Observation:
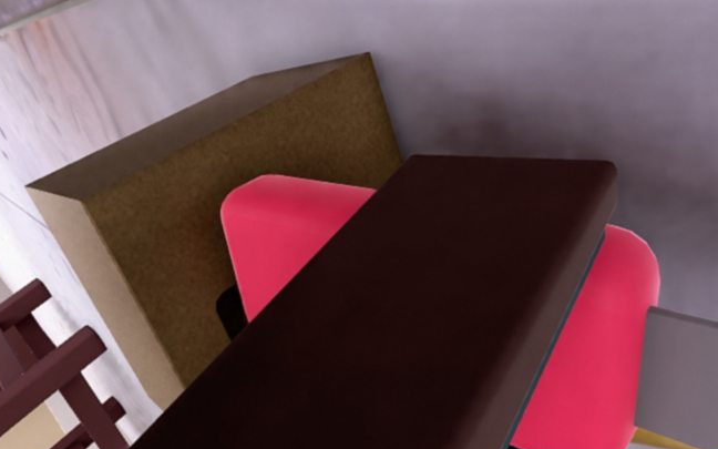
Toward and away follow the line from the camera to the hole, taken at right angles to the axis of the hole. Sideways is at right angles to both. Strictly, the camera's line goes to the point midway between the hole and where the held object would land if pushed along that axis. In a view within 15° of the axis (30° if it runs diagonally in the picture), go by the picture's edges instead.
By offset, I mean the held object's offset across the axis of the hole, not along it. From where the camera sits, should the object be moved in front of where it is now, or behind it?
behind
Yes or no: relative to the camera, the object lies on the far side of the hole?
No
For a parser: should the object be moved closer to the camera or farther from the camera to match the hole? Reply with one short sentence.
It should be moved farther from the camera.
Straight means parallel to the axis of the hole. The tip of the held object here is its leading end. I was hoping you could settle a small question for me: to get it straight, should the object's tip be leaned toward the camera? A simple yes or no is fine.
No
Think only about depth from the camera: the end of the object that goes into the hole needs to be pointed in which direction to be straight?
Away from the camera
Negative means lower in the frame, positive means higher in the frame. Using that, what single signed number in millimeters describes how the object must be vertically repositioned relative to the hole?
-13.8 mm
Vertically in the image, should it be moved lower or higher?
Lower
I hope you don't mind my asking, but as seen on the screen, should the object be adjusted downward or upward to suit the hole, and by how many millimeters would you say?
Downward, 13.8 mm
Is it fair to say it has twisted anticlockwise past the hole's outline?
No
